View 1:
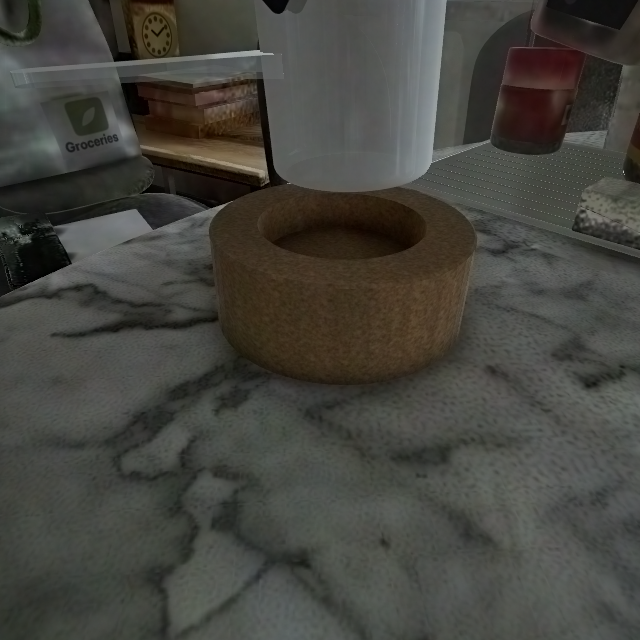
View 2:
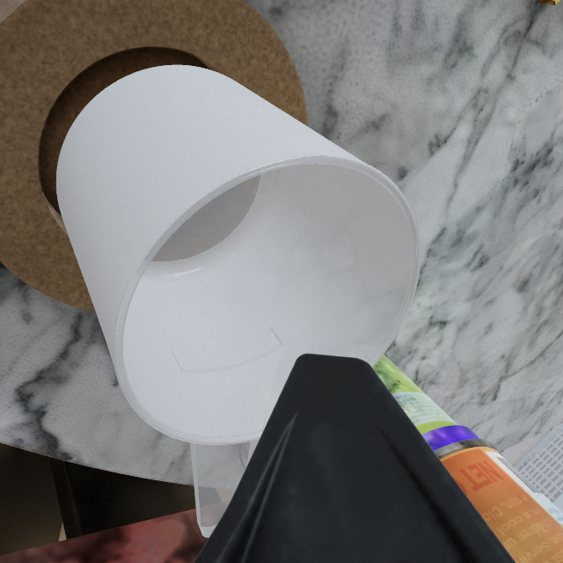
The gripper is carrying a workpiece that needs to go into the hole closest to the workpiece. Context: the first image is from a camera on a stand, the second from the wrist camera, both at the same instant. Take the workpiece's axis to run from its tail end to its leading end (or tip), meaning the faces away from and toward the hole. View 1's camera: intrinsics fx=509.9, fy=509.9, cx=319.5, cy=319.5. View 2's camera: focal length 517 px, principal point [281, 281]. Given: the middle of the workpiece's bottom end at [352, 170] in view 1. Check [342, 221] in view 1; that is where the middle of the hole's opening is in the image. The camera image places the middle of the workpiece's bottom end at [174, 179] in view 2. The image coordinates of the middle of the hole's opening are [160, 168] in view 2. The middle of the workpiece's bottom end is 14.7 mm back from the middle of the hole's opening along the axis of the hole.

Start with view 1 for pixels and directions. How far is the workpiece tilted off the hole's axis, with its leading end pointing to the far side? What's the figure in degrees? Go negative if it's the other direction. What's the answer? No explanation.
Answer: -1
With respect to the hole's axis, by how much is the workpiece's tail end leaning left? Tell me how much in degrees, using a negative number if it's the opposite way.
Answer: 3
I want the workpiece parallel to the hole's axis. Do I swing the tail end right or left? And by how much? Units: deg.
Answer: 3 degrees right
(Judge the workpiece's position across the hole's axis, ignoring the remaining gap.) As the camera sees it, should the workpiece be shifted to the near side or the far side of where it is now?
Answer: the near side
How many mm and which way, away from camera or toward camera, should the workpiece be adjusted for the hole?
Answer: 2.8 mm toward the camera.
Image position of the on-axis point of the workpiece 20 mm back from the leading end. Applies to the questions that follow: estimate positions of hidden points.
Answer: [351, 95]
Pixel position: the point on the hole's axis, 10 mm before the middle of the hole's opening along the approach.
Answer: [343, 189]
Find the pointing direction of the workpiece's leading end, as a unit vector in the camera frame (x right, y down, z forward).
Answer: [0.04, 0.84, 0.54]
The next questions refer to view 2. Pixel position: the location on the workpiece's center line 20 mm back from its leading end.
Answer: [210, 225]
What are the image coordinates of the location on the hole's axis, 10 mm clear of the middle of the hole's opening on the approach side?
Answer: [175, 184]
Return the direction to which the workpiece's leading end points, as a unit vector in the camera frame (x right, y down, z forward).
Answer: [-0.45, -0.54, 0.71]
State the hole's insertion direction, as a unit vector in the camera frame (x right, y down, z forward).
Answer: [-0.49, -0.49, 0.72]
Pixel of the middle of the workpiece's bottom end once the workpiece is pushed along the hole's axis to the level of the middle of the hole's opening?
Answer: [152, 155]
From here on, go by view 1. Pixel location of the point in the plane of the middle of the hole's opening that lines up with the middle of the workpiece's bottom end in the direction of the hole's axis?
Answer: [349, 218]
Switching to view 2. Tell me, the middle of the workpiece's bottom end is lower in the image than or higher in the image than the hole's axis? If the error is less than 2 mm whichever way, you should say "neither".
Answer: Higher
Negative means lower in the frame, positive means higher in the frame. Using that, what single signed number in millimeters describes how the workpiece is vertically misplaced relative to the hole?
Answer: +3.2 mm
